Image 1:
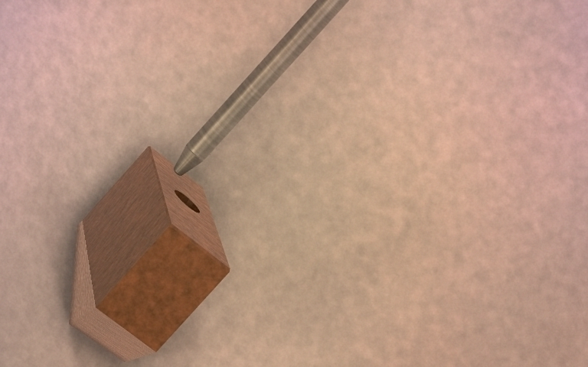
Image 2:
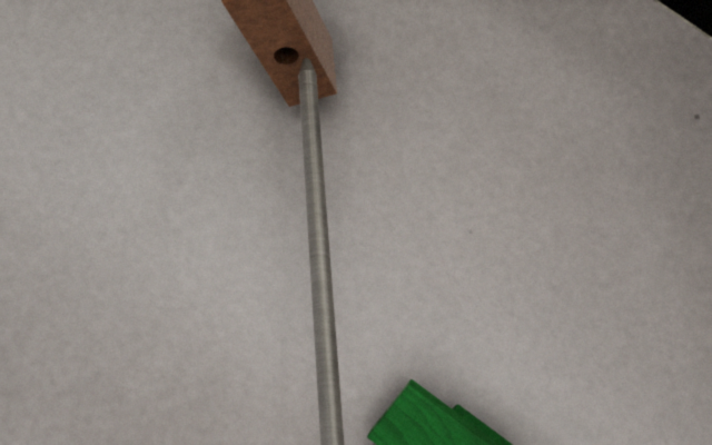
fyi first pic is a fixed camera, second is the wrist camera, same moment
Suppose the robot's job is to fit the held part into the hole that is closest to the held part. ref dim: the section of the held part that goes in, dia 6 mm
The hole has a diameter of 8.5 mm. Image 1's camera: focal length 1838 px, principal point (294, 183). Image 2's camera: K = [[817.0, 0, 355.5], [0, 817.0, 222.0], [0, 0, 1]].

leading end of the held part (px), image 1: (176, 172)
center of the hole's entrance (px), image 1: (187, 201)
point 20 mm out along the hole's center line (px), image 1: (239, 143)
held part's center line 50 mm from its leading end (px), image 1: (310, 25)
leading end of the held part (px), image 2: (306, 60)
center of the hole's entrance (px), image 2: (286, 55)
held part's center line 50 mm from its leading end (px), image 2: (314, 182)
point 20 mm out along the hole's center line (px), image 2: (289, 101)
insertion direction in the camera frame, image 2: [-0.09, -0.86, 0.50]
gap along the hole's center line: 4.0 mm
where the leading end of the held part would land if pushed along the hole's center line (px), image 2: (305, 51)
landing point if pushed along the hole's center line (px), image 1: (166, 184)
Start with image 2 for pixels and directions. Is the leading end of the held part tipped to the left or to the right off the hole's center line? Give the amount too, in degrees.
0°
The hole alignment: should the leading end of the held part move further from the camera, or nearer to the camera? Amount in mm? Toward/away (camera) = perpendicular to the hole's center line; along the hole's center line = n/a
further, 1.8 mm
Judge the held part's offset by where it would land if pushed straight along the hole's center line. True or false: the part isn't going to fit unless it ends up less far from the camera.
False
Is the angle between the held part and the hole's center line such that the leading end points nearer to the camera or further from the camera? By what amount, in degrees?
further, 1°
